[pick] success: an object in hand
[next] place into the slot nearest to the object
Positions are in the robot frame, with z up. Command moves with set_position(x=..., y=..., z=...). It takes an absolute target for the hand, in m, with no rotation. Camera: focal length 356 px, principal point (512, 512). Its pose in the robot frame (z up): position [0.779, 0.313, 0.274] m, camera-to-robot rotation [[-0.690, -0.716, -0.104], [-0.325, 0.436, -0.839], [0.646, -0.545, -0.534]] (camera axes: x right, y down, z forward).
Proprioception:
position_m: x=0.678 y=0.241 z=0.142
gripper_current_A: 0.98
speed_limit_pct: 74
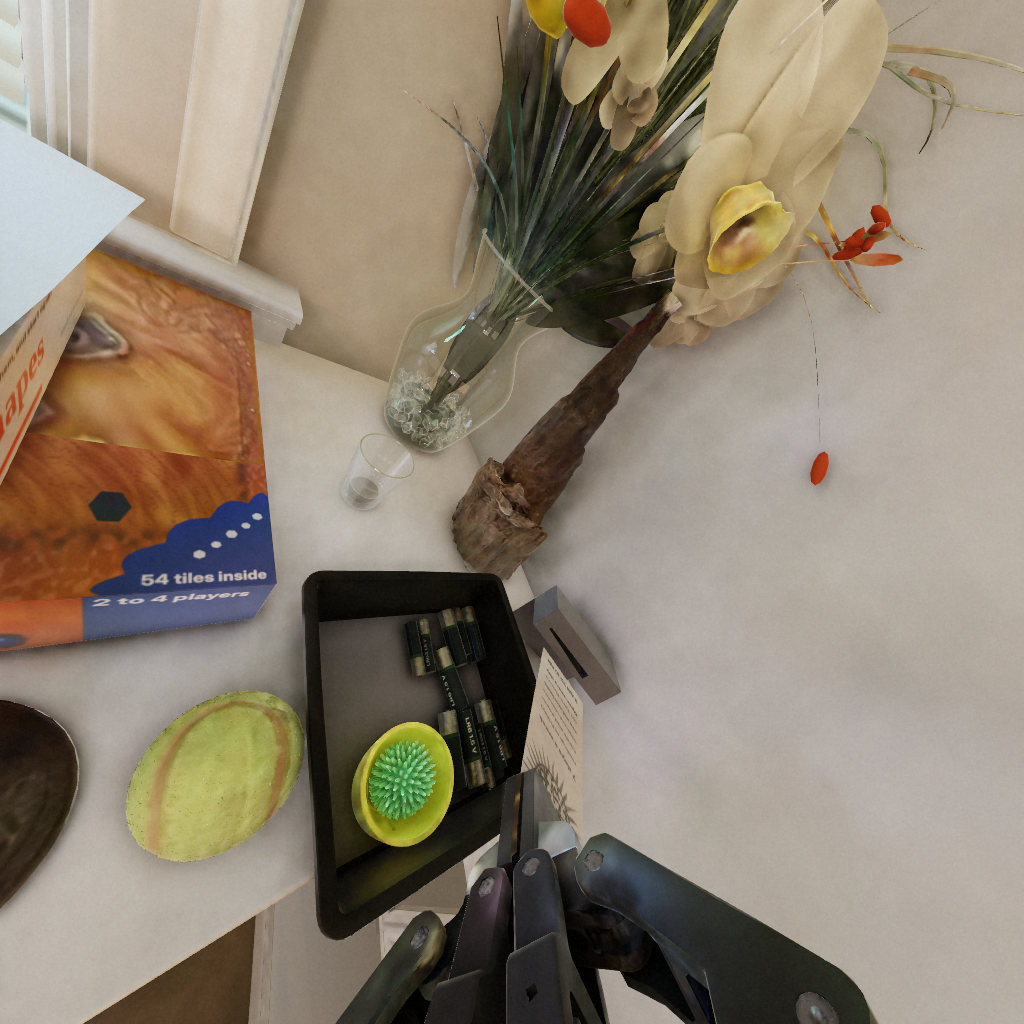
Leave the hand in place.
set_position(x=0.678, y=0.241, z=0.142)

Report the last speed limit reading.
74%

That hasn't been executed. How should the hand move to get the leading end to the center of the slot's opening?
set_position(x=0.672, y=0.210, z=0.135)
